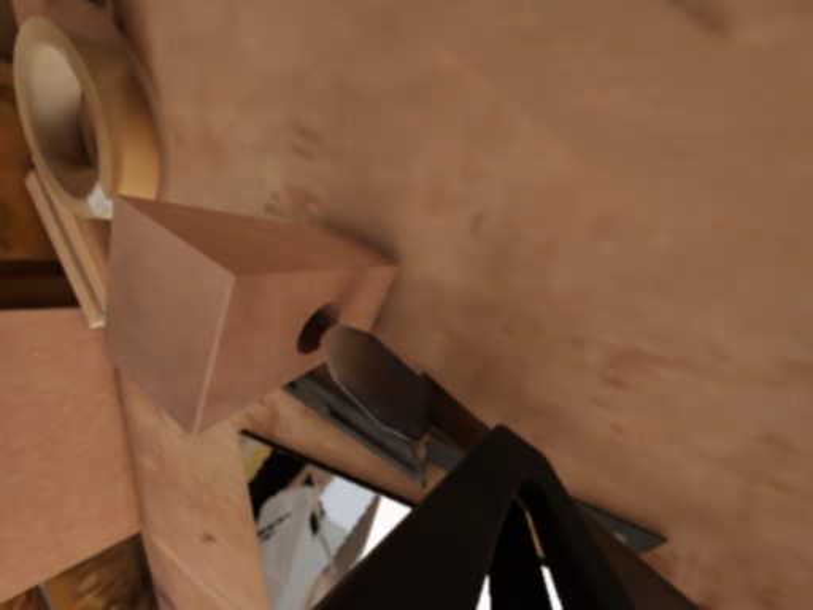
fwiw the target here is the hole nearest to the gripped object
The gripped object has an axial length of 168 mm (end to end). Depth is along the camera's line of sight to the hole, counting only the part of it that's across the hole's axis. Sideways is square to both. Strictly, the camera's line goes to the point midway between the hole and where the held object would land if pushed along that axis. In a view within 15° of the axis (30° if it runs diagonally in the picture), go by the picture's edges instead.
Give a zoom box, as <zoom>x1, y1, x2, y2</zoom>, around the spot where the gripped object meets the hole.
<zoom>280, 260, 570, 550</zoom>
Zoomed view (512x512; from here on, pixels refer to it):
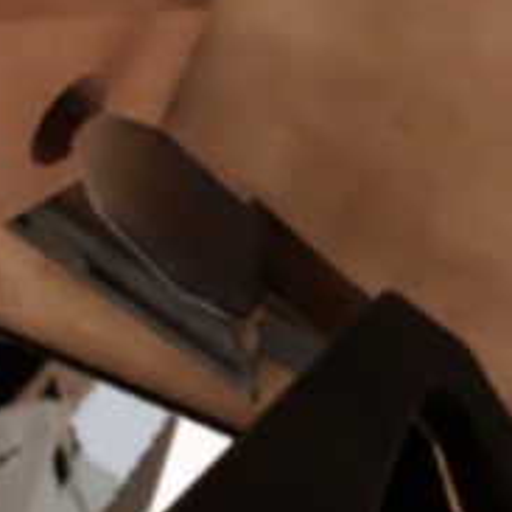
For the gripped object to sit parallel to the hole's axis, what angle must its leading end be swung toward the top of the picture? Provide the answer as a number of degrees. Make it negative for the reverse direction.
-8
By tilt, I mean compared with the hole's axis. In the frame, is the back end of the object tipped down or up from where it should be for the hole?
down
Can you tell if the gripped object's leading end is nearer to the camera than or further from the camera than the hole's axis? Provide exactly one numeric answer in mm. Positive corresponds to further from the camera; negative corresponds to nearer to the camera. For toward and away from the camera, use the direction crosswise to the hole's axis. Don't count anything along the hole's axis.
1.7
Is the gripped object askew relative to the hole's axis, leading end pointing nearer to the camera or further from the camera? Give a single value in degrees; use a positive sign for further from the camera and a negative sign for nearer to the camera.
1
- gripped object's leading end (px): (90, 130)
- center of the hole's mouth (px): (73, 119)
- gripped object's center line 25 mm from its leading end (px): (190, 223)
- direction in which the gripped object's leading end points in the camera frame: [-0.76, -0.59, 0.27]
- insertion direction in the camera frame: [-0.84, -0.49, 0.23]
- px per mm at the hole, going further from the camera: 2.4
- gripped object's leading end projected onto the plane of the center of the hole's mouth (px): (76, 121)
